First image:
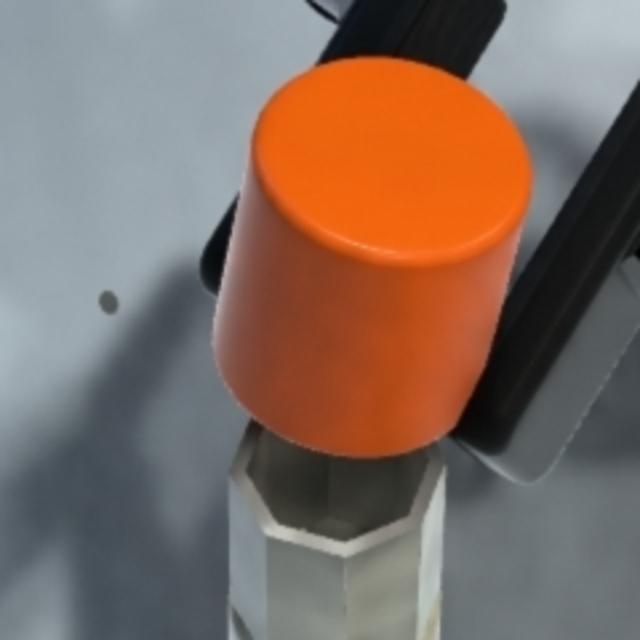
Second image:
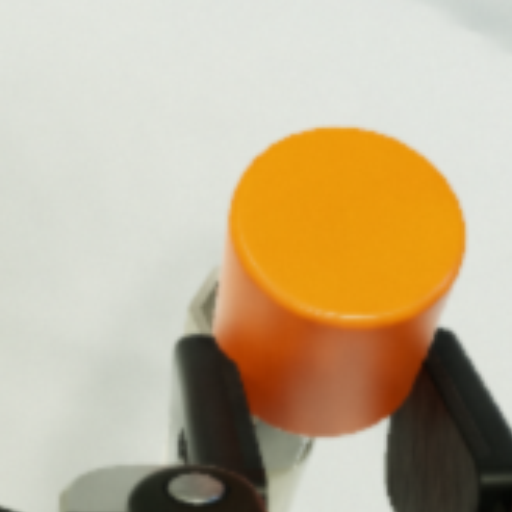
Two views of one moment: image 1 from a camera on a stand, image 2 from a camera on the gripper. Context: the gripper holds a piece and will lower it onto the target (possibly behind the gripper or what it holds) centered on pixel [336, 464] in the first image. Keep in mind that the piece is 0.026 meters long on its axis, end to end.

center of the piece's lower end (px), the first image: (346, 358)
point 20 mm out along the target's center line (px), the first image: (339, 335)
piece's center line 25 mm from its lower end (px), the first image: (391, 166)
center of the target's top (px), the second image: (268, 314)
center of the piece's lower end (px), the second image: (316, 345)
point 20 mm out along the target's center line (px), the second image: (293, 197)
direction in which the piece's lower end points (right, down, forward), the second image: [0.02, 0.55, 0.83]
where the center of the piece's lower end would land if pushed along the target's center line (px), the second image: (311, 366)
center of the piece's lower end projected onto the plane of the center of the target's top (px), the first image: (345, 382)

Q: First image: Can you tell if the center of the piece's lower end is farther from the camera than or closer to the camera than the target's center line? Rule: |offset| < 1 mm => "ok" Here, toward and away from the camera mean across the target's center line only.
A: farther

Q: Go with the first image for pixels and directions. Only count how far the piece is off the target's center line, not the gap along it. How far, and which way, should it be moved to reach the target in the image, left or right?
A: 0.6 mm left

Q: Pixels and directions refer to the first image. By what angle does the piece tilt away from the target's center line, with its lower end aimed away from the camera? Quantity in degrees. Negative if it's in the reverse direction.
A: -7

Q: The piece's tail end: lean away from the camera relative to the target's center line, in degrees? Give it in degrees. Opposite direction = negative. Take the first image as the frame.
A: 7

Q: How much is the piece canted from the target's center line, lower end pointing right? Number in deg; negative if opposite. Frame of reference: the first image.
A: -8

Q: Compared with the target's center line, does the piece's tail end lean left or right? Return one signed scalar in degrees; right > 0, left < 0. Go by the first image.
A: 8

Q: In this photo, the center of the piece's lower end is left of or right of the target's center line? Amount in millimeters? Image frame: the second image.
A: right, 6.3 mm

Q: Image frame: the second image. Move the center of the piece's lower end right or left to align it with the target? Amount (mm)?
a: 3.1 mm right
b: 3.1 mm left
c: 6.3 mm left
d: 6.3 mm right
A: c

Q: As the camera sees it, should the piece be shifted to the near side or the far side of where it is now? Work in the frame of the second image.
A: the far side

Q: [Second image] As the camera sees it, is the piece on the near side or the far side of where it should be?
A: the near side
